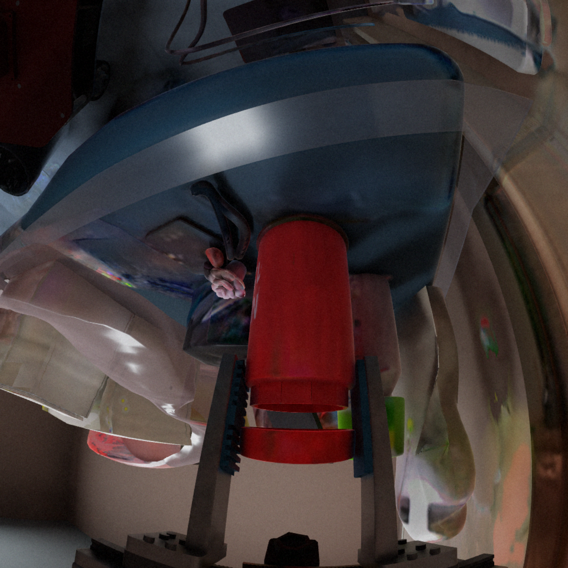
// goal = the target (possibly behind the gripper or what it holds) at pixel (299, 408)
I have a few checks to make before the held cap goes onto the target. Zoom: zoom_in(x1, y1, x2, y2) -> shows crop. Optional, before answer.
zoom_in(180, 320, 390, 530)
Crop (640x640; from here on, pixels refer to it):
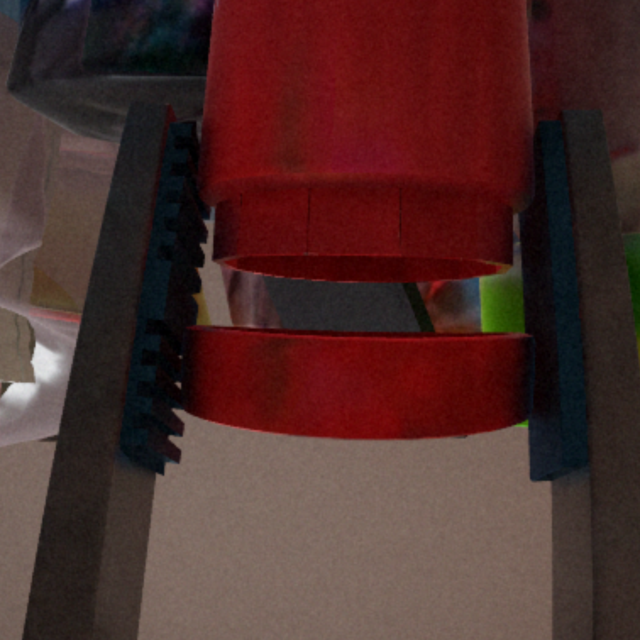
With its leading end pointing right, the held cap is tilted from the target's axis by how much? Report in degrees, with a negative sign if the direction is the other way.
0
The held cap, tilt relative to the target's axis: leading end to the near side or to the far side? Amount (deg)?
2 deg to the near side
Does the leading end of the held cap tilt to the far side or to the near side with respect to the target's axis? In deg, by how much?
2 deg to the near side
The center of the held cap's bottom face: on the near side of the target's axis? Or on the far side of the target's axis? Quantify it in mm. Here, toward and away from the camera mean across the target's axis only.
Hard to tell from this view: probably between 5 mm to the near side and 6 mm to the far side. I'd look again from closer, or from another side.
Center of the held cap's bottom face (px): (359, 334)
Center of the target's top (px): (363, 270)
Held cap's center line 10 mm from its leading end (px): (356, 404)
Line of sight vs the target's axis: 84 deg
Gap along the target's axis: 9 mm
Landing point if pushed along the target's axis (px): (361, 270)
